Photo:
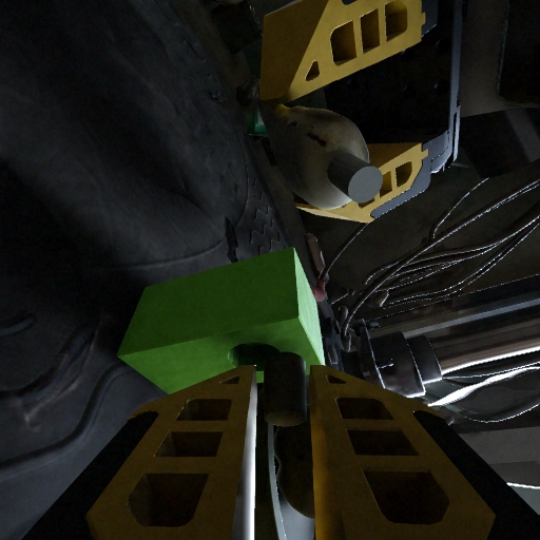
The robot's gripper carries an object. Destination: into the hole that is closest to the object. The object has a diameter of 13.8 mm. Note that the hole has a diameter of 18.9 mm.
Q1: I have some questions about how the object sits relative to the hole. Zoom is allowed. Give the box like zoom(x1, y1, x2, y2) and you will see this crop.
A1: zoom(210, 230, 430, 450)
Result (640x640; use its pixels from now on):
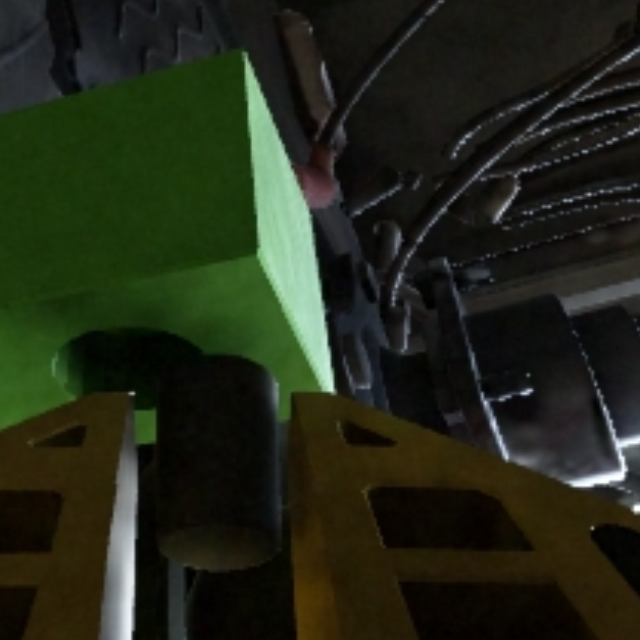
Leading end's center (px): [216, 384]
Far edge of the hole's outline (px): [133, 410]
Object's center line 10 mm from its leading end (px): [217, 469]
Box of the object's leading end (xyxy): [156, 351, 276, 415]
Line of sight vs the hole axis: 60°
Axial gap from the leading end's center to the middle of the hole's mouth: 3.1 mm
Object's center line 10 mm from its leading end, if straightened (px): [219, 470]
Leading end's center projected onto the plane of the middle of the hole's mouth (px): [215, 360]
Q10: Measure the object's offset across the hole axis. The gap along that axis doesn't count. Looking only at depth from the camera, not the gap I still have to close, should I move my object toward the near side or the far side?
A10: Toward the far side.
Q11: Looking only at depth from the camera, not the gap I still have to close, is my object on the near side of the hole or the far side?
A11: It's on the near side.
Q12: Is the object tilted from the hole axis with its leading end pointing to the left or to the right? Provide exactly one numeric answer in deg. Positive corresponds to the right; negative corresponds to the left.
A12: 1
